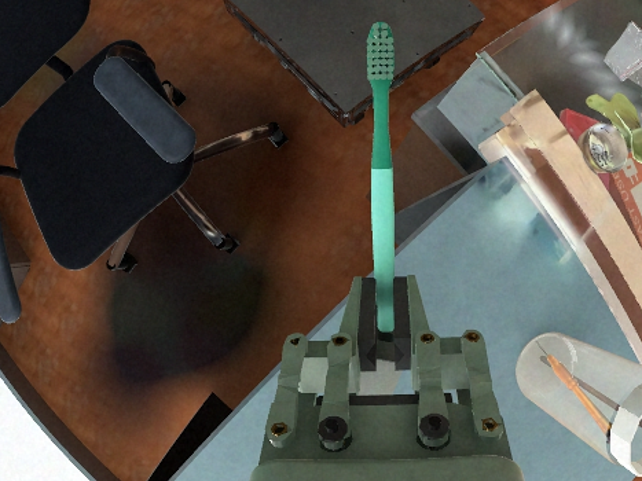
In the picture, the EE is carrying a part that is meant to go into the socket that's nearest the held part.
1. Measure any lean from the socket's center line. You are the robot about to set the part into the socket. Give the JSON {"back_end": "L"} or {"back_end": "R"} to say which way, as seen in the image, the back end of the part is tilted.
{"back_end": "L"}
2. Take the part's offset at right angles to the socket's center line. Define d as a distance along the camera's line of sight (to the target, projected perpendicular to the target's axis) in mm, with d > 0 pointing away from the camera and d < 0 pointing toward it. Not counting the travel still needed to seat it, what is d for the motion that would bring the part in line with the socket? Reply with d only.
-4.5
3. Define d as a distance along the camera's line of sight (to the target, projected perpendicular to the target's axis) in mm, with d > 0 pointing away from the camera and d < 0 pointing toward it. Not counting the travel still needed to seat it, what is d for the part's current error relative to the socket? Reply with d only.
4.5
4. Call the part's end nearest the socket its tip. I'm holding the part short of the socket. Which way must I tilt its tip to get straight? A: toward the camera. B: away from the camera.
A
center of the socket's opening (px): x=383, y=336
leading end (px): x=386, y=330
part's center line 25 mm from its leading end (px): x=385, y=296
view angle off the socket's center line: 53°
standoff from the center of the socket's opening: 1.0 mm
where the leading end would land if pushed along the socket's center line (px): x=385, y=332
